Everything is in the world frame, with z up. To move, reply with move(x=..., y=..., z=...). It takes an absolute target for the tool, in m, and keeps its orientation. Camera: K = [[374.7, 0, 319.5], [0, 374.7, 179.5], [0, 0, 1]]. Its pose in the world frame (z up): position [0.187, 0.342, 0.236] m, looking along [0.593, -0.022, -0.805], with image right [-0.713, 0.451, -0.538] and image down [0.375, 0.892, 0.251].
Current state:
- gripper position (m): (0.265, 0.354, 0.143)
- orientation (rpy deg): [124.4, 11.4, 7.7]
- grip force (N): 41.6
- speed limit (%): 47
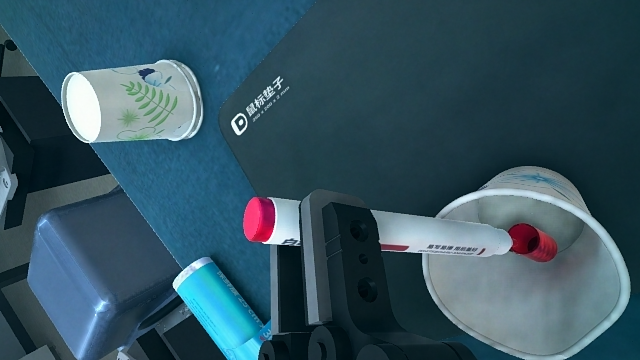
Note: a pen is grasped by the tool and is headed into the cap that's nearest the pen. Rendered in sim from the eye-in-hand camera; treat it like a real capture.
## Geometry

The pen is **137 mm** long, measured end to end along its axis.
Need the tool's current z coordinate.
0.143 m
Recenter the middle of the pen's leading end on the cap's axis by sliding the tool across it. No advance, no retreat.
move(x=0.263, y=0.351, z=0.141)
